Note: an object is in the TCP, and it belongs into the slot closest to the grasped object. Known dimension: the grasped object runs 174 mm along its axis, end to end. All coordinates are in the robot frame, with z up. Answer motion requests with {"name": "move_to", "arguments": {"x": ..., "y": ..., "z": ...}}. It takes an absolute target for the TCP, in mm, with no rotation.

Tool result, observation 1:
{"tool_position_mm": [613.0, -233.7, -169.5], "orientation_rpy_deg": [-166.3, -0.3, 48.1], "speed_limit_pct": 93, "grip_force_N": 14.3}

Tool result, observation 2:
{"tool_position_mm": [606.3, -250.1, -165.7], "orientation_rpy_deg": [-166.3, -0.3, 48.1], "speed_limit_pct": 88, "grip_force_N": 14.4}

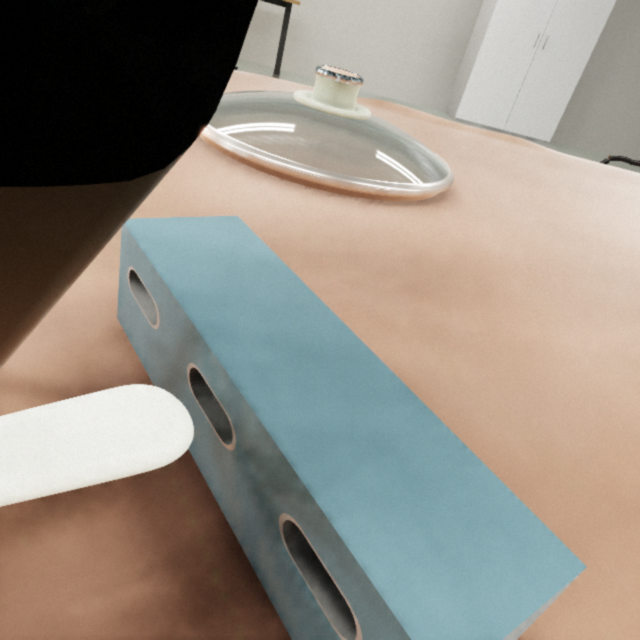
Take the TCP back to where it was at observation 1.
{"name": "move_to", "arguments": {"x": 613.0, "y": -233.7, "z": -169.5}}

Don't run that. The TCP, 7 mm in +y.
{"name": "move_to", "arguments": {"x": 606.3, "y": -243.1, "z": -165.7}}
